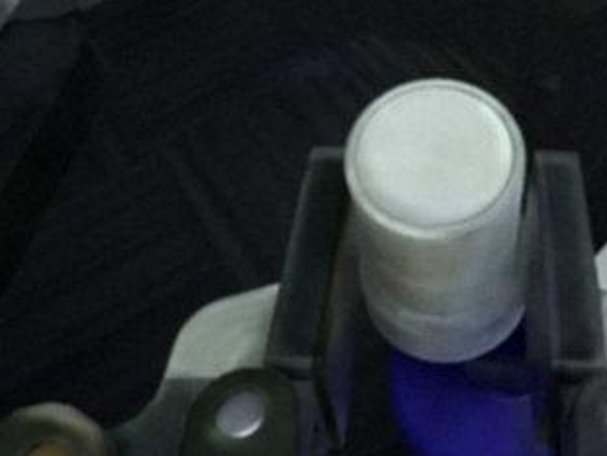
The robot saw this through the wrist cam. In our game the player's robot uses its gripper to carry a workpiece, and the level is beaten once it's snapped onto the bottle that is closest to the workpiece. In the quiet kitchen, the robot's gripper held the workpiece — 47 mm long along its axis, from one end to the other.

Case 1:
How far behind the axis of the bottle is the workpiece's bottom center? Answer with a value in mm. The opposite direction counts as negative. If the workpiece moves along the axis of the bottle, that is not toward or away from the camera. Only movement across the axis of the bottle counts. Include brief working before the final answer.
Bottom at (446, 279), bottle at (499, 306)
Gap along the axis ≈ 9.9 mm
Pushed straight on, it lands at (454, 309)
Its miss has a component of 8.0 px away from the viewer
Scale that way ≈ 4.74 px/mm
Offset = 8.0 / 4.74 = 1.7 mm
=> +1.7
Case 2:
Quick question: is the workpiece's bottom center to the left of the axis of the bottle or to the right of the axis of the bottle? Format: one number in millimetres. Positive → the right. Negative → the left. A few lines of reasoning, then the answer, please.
Bottom at (446, 279), bottle at (499, 306)
Gap along the axis ≈ 9.9 mm
Pushed straight on, it lands at (454, 309)
Its miss has a component of 44.4 px to the left
Scale that way ≈ 5.47 px/mm
Offset = 44.4 / 5.47 = 8.1 mm
=> -8.1
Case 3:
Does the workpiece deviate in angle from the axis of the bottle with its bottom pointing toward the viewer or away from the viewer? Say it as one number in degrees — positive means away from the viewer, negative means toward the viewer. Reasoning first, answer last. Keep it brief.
If it were straight, the workpiece would be seen about 34° from end-on
It's seen about 18° from end-on
Its top leans 34 - 18 = 16° toward the viewer, so its bottom points away from the viewer
=> +16
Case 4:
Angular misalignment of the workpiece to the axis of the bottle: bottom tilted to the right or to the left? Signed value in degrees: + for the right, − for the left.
-4
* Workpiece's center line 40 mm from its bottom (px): (438, 177)
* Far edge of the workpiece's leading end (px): (432, 204)
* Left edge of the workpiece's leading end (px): (363, 296)
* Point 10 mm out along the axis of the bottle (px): (493, 276)
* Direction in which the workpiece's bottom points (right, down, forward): [-0.01, 0.46, 0.89]
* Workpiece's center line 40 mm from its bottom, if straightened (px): (402, 114)
